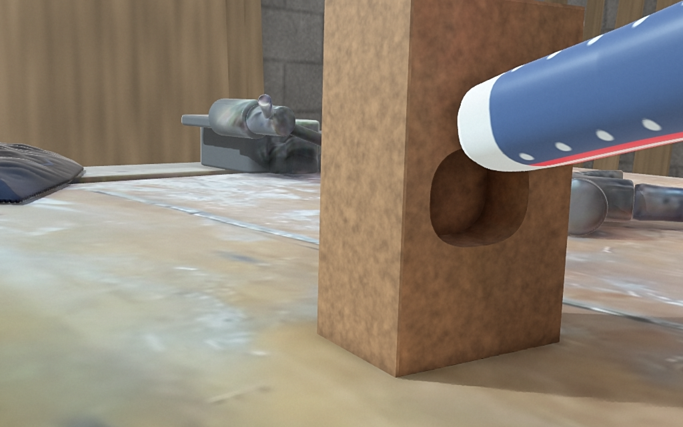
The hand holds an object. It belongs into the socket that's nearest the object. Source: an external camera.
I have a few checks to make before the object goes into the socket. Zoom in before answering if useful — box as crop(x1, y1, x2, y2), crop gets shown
crop(303, 0, 683, 380)
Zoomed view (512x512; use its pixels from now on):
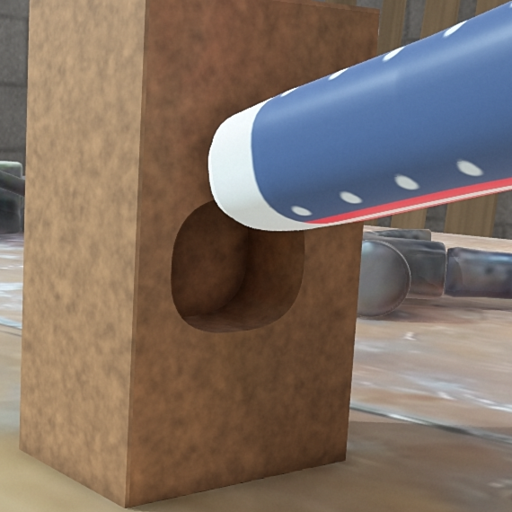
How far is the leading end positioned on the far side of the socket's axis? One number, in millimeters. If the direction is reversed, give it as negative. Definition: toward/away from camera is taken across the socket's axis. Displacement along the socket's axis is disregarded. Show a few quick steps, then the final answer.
Leading end at (265, 175), socket at (240, 264)
Gap along the axis ≈ 9.8 mm
Pushed straight in, it lands at (229, 172)
Its miss has a component of 25.0 px towards the camera
Scale that way ≈ 3.83 px/mm
Offset = 25.0 / 3.83 = 6.5 mm
Answer: -6.5
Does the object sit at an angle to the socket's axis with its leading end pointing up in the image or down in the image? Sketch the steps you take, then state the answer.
Leading end at (265, 175)
30 mm back along its center line: (380, 140)
If it were straight, that would be at (398, 185)
The difference has a component of 41.1 px up in the image
At about 6.39 px/mm, that's 41.1 / 6.39 = 6.4 mm
Its rear end leans asin(6.4 / 30) = 12° that way, so its leading end points down in the image
Answer: Down
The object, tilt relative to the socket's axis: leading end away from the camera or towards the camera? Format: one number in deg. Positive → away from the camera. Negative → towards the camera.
9
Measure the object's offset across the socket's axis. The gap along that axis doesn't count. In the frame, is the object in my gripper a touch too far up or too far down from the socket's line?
up
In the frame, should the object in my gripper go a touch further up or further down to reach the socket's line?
down
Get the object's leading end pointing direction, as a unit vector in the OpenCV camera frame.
[-0.41, 0.08, 0.91]
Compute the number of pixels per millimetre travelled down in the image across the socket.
5.1
